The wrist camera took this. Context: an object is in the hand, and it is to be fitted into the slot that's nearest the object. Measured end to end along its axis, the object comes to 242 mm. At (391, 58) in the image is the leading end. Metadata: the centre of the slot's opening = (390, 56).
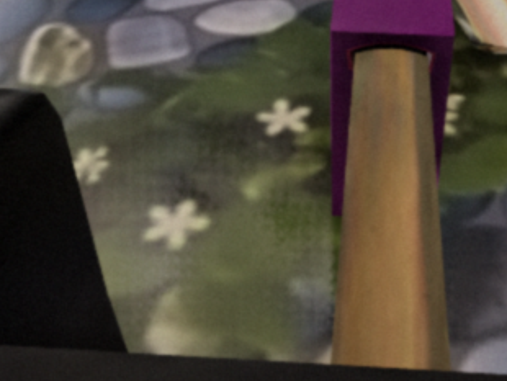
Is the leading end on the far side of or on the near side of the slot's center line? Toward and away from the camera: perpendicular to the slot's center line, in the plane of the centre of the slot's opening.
Near side

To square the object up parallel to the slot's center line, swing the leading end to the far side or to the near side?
Near side

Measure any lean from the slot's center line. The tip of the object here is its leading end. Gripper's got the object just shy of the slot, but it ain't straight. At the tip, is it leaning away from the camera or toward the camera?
Away

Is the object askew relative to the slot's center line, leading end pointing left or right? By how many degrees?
0°

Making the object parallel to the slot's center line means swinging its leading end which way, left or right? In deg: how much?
0°
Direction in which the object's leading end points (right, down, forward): [-0.03, -0.56, 0.83]
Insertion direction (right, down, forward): [-0.03, -0.63, 0.78]
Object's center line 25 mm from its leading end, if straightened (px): (391, 111)
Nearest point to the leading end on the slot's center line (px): (390, 65)
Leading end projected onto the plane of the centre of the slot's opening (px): (391, 49)
